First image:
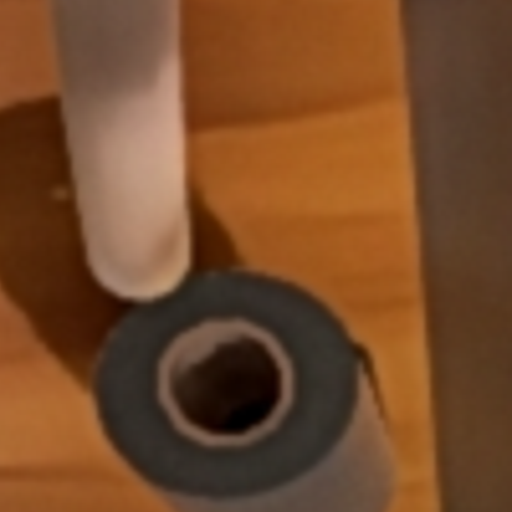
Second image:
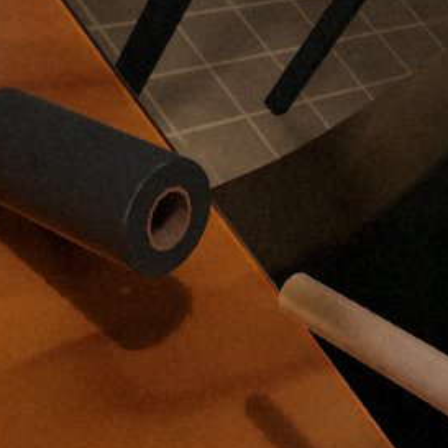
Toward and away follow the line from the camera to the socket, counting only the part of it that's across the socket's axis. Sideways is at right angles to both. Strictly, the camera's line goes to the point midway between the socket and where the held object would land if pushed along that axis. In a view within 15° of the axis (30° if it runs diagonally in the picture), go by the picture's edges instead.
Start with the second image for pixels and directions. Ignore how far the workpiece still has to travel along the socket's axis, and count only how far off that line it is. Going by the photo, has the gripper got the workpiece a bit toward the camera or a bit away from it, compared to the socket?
A bit away from the camera, 5.2 mm.
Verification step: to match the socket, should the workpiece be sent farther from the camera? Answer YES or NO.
NO
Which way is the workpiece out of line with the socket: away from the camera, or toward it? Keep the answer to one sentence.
It is out of line away from the camera.
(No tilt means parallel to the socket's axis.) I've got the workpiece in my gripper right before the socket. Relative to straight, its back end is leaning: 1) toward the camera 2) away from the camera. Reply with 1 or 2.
1
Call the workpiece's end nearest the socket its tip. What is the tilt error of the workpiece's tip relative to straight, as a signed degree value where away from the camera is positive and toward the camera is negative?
+7°
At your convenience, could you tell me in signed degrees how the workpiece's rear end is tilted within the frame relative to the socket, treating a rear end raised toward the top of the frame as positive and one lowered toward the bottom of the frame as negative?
-4°
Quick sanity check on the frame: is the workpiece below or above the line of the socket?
Below
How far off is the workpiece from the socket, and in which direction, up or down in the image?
3.1 mm down
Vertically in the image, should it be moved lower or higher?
Higher
